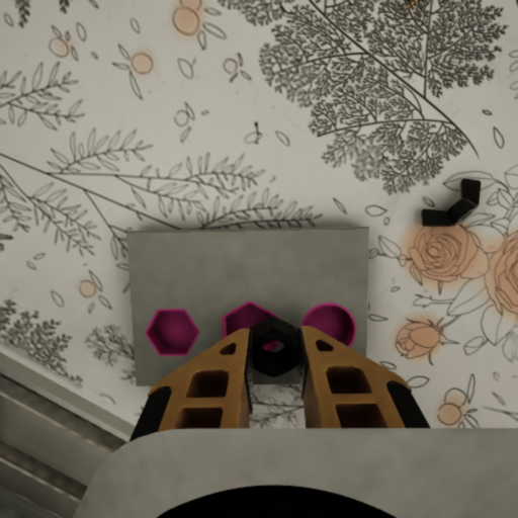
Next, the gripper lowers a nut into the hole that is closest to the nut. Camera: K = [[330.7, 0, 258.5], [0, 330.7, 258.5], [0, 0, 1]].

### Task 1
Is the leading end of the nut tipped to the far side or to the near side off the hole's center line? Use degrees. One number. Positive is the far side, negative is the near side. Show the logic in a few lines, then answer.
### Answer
Leading end at (272, 338)
10 mm back along its center line: (273, 354)
If it were straight, that would be at (273, 348)
The difference has a component of 5.3 px to the far side
At about 2.77 px/mm, that's 5.3 / 2.77 = 1.9 mm
Its back end leans asin(1.9 / 10) = 11° that way, so its leading end points to the near side
Answer: -11
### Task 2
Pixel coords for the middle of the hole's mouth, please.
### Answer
(250, 331)
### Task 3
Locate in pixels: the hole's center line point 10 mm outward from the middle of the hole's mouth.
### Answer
(249, 340)
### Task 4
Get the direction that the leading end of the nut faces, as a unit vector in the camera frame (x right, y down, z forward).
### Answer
[0.01, -0.30, 0.95]
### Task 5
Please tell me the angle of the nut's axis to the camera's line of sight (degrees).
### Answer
31
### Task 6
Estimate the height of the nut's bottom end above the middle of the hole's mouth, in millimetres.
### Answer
9.4
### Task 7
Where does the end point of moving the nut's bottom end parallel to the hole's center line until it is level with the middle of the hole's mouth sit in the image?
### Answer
(272, 330)
